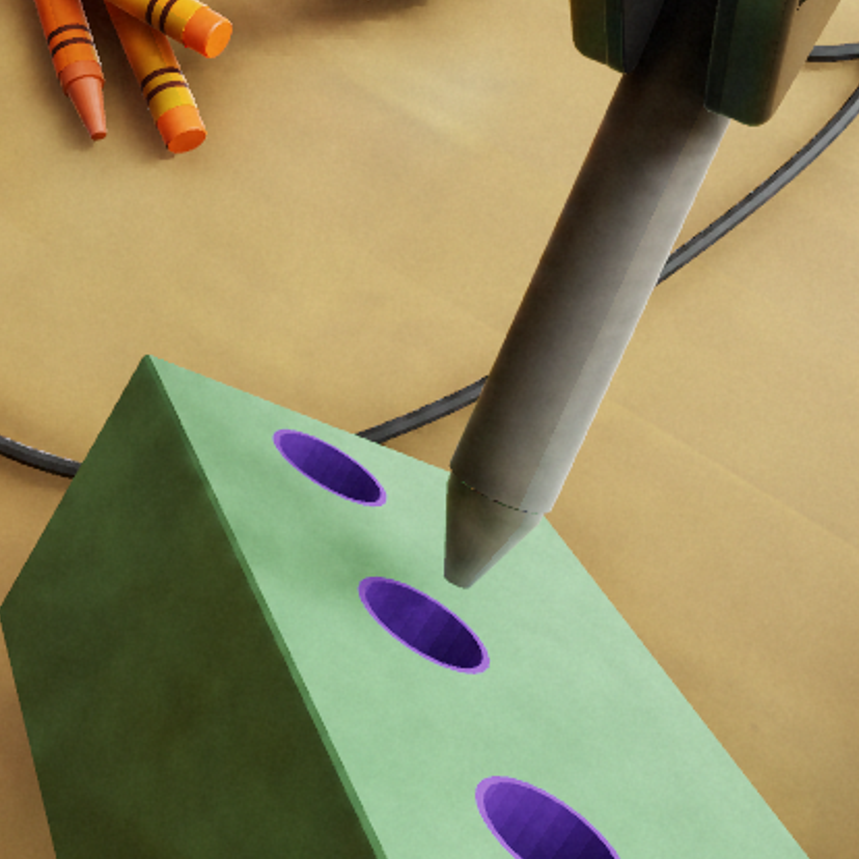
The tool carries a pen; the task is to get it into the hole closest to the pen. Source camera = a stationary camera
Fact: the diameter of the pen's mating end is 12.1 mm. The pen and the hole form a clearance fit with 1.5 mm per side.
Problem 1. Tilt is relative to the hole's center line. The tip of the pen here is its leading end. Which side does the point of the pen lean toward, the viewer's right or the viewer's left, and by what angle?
The viewer's right, 8°
